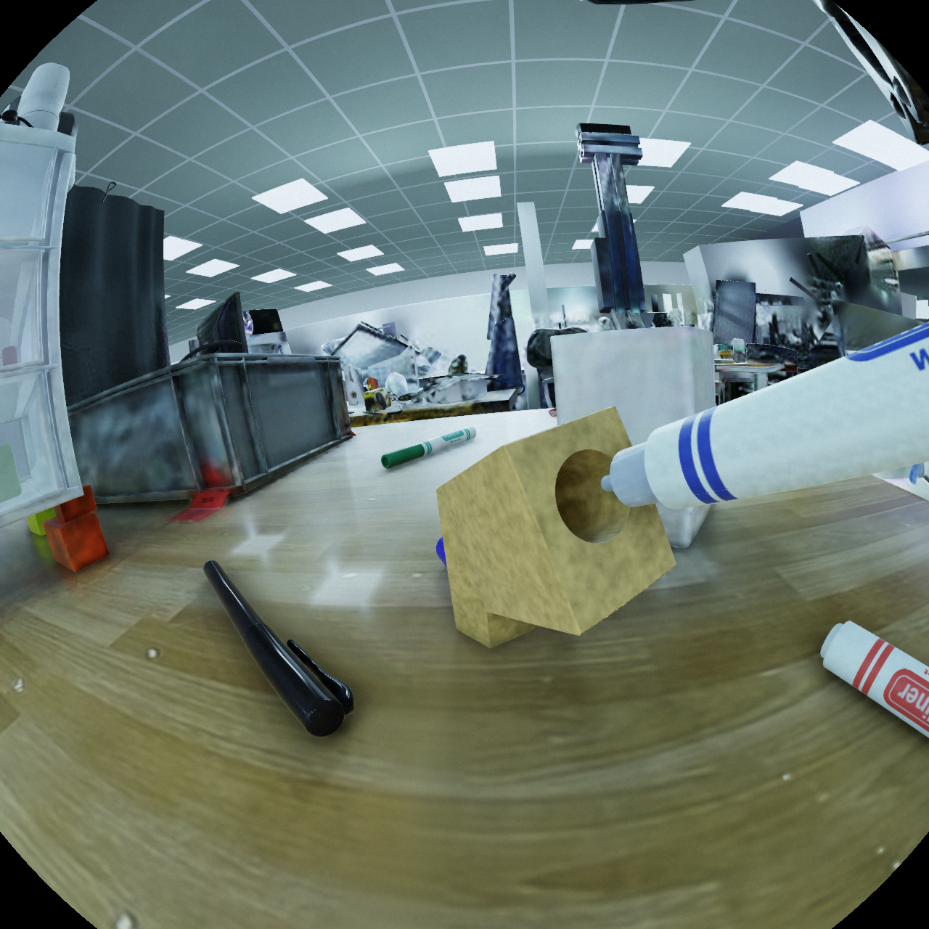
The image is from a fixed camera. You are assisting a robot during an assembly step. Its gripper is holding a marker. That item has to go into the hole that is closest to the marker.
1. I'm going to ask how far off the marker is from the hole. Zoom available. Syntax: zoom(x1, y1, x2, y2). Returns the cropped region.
zoom(460, 360, 810, 710)
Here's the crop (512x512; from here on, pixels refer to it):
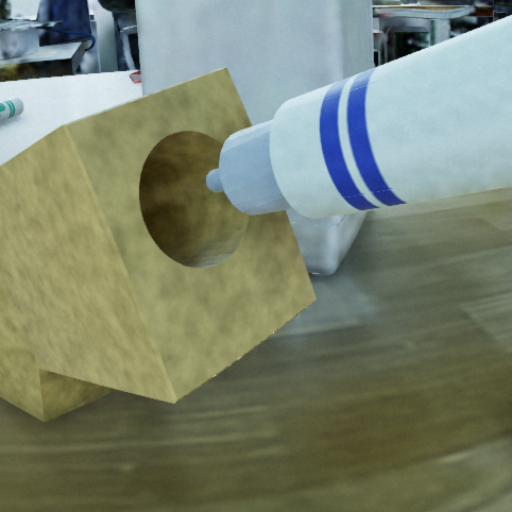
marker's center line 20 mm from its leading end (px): [323, 153]
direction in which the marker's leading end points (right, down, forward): [-0.38, 0.20, 0.91]

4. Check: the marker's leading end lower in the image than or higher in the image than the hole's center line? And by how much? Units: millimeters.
1.7 mm higher

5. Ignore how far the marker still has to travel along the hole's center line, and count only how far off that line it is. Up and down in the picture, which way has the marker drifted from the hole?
Up
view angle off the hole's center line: 38°

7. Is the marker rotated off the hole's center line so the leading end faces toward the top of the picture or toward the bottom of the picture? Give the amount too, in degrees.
2° up

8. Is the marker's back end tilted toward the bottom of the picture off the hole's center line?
yes
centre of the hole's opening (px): [197, 198]
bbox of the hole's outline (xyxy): [139, 130, 249, 267]

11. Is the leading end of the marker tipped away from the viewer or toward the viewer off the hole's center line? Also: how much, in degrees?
3° toward

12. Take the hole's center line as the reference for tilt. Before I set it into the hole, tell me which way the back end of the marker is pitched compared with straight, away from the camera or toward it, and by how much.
Away from the camera by 3°

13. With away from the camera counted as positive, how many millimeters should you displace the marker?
-1.1 mm

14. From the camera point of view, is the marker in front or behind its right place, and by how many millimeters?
Behind, 1.1 mm
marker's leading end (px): [209, 182]
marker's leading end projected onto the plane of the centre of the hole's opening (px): [200, 185]
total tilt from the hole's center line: 4°
